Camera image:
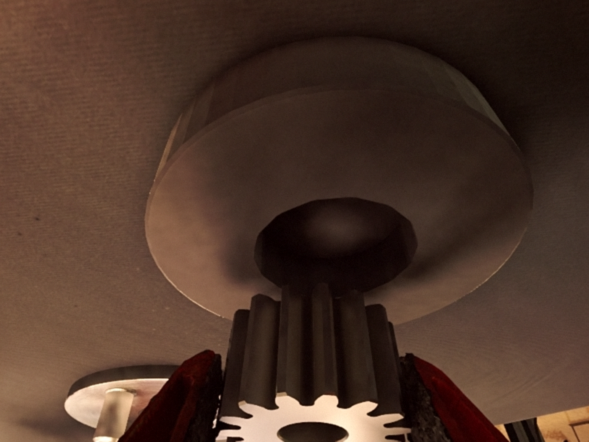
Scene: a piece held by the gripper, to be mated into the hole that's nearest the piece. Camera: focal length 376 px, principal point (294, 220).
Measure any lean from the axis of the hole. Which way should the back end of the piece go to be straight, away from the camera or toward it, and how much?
Away from the camera, 5 degrees.

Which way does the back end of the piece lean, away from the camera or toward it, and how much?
Toward the camera, 5 degrees.

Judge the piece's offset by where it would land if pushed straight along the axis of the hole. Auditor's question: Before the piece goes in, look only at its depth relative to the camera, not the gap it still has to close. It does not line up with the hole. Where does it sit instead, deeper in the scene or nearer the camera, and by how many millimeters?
Deeper in the scene, 11.7 mm

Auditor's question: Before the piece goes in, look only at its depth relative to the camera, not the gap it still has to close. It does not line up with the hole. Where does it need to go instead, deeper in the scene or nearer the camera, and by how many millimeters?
Nearer the camera, 11.7 mm

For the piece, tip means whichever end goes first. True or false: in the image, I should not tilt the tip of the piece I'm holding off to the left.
False

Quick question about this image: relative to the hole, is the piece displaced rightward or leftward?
It's displaced leftward.
